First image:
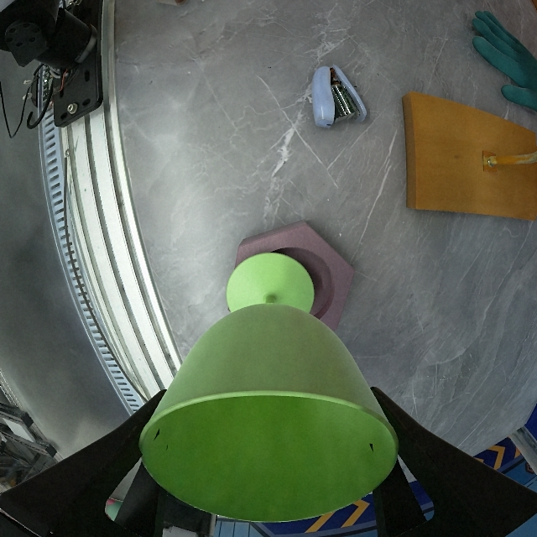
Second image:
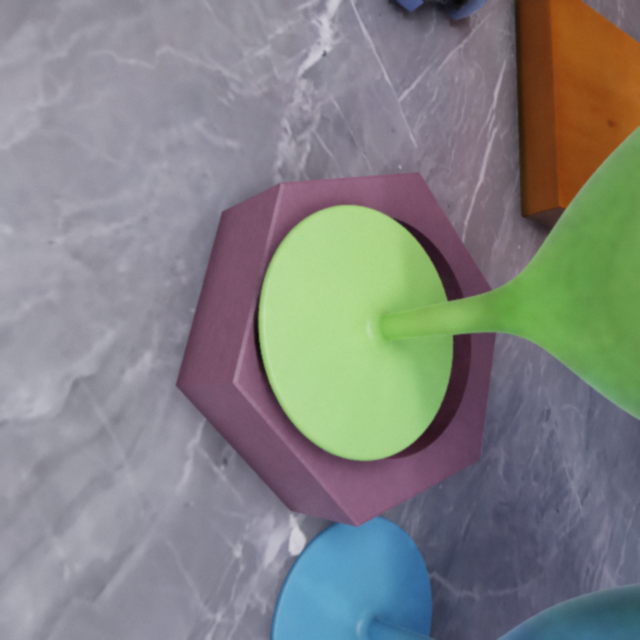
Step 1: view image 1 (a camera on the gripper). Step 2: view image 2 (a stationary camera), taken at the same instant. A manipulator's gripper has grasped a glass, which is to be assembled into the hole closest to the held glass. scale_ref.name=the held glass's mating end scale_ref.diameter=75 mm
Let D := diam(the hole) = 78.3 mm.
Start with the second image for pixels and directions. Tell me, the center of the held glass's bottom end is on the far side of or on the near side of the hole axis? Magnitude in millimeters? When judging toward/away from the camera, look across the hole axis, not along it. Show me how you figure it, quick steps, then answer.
The second image: leading end at [365, 330], hole at [392, 335]
The first image: leading end at [270, 295], hole at [290, 291]
Let g be the gap along the axis, d the offset away from the second image's camera, and s the offset downward in the second image
s ≈ -2.4 mm
In the second image it looks -7.7 mm out along the axis: 0.7 g + 0.72 d + 0.01 s = -7.7
In the first image it looks -18.1 mm across the axis (right is positive): 1.0 d + 0.02 s = -18.1
Solving: g = 7.6 mm, d = -18.1 mm
=> 18.1 mm to the near side
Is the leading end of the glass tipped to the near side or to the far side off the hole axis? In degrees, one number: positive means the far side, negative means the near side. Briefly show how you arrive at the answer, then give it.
Leading end at [365, 330]
50 mm back along its center line: [508, 309]
If it were straight, that would be at [507, 311]
The difference has a component of 1.7 px to the far side
At about 2.6 px/mm, that's 1.7 / 2.6 = 0.7 mm
Its tail end leans asin(0.7 / 50) = 1° that way, so its leading end points to the near side
=> -1
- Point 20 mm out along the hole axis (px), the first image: [292, 299]
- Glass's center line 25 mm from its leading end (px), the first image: [270, 307]
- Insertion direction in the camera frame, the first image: [0.02, -0.27, 0.96]
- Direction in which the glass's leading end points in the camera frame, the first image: [0.01, -0.26, 0.96]
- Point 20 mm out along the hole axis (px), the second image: [438, 329]
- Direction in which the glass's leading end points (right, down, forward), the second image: [-0.61, 0.11, 0.78]
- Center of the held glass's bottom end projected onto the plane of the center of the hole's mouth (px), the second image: [348, 332]
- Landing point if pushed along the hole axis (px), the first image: [270, 292]
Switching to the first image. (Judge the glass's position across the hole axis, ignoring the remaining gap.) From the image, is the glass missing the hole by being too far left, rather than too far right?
Yes
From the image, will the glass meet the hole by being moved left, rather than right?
No
